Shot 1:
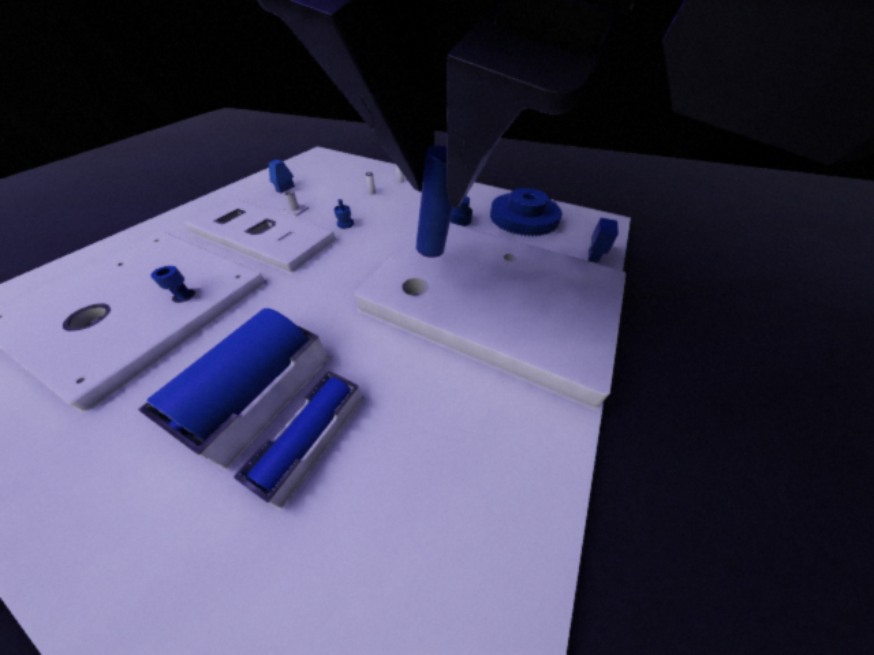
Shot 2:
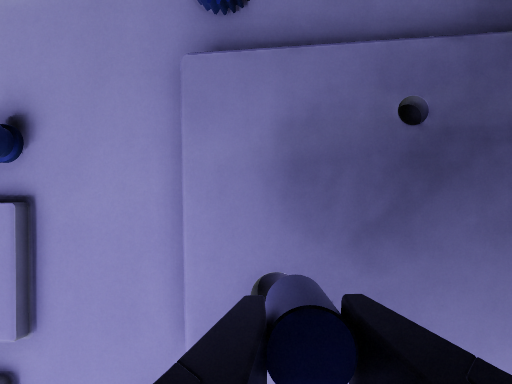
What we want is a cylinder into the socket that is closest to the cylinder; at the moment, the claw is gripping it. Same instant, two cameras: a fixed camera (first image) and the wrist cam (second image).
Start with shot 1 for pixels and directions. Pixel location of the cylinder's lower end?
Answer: (429, 248)
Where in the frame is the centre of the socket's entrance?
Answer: (415, 286)
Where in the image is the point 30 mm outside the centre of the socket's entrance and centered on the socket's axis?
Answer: (413, 245)
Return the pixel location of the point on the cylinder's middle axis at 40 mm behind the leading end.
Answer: (441, 175)
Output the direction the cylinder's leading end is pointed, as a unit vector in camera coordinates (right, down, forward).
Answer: [-0.15, 0.61, 0.78]
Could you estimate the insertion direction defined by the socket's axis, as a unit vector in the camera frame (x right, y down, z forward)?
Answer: [-0.01, 0.65, 0.76]
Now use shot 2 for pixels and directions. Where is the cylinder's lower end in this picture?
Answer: (295, 304)
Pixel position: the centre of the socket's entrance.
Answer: (276, 298)
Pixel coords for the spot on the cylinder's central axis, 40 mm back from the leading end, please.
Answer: (307, 340)
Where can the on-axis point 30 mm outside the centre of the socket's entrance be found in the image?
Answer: (262, 319)
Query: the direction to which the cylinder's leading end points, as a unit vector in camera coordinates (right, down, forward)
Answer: [0.02, 0.05, 1.00]
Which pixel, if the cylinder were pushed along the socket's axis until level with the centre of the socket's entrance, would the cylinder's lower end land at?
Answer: (303, 287)
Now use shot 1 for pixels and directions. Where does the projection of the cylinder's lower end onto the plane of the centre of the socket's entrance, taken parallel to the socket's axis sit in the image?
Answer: (430, 287)
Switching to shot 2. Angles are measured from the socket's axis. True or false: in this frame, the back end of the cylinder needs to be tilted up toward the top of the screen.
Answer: False
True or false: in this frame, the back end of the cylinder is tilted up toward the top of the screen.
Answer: True
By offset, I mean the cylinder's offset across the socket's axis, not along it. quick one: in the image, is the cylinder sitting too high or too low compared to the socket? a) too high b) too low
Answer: a
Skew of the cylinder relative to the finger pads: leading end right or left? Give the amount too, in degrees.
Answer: right, 1.7 deg
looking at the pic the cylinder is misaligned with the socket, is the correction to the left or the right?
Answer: to the left
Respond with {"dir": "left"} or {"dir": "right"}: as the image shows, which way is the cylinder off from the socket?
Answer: {"dir": "right"}
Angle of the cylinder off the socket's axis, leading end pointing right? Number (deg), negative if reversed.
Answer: -8.1
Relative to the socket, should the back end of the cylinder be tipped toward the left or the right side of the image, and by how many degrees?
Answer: Toward the left side, 8.1 degrees
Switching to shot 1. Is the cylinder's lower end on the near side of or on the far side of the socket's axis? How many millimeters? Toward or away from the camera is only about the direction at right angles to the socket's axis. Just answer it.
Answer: near side, 1.2 mm
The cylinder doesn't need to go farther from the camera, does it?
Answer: Yes, it does.
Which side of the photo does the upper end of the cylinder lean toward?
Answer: The right.
